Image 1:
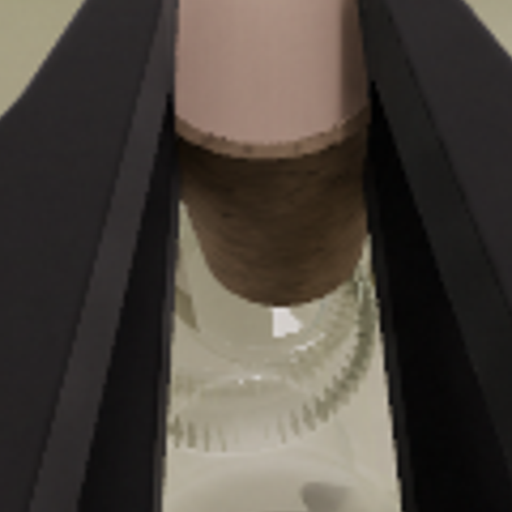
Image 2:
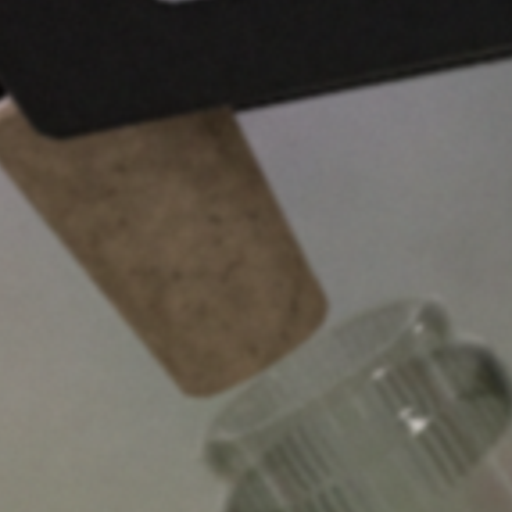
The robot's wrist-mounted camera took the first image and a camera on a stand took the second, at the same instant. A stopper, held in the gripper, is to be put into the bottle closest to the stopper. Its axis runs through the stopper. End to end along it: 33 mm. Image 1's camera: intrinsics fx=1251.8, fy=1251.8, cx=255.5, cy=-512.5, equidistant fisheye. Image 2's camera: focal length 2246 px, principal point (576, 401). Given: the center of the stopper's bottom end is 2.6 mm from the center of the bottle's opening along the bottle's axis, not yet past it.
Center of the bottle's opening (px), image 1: (224, 277)
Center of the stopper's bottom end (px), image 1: (283, 243)
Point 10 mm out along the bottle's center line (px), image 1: (216, 229)
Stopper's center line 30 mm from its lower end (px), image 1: (270, 71)
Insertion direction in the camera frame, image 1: [0.05, 0.91, 0.40]
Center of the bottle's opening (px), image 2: (313, 366)
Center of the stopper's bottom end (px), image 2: (260, 354)
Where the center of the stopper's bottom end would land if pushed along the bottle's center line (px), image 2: (275, 376)
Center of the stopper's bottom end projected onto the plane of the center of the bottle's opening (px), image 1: (284, 255)
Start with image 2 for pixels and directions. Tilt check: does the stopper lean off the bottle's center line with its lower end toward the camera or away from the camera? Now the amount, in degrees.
0 degrees
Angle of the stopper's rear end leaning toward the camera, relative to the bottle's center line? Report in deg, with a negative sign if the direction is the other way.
0
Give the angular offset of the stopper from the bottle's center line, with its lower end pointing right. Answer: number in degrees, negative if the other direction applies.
-1
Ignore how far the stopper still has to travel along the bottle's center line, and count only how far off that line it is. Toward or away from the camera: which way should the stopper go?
Toward the camera
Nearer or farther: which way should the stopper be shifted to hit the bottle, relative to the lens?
Nearer
